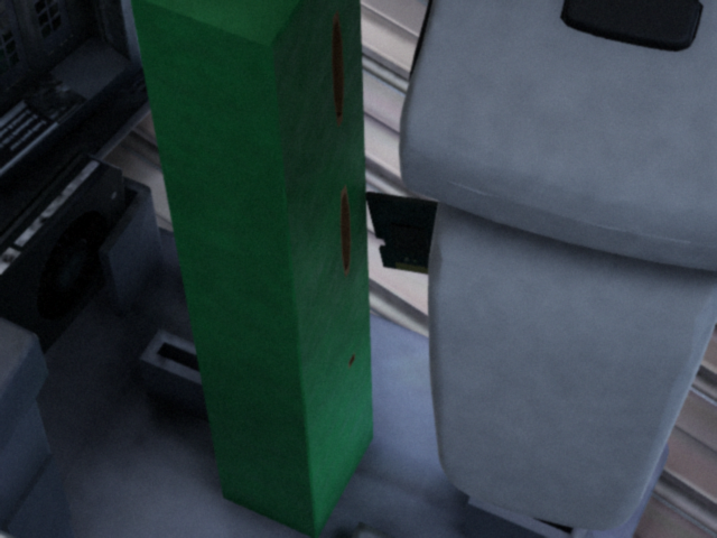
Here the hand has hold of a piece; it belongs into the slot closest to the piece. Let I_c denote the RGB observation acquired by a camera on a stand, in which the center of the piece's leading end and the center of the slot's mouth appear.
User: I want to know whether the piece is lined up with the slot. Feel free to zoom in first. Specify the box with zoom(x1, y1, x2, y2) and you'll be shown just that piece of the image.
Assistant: zoom(320, 150, 480, 310)
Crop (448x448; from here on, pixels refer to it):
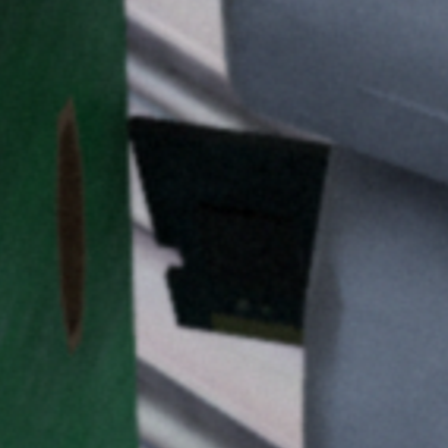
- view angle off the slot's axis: 74°
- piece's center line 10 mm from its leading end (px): [256, 240]
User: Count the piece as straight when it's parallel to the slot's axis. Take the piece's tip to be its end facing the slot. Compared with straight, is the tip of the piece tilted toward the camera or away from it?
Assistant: The tip is tilted 4° away from the camera.
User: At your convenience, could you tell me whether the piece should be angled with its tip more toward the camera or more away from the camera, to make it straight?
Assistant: Toward
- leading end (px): [154, 223]
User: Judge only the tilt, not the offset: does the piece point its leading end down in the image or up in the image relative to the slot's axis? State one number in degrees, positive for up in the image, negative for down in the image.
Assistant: -11
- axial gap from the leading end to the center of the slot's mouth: 3.0 mm
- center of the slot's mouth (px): [71, 230]
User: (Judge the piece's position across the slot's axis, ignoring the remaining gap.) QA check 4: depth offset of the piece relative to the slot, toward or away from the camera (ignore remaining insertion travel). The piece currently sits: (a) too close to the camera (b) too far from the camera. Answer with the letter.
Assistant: b
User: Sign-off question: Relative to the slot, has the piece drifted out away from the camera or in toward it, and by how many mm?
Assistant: Out away from the camera, 14.5 mm
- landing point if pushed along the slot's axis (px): [124, 211]
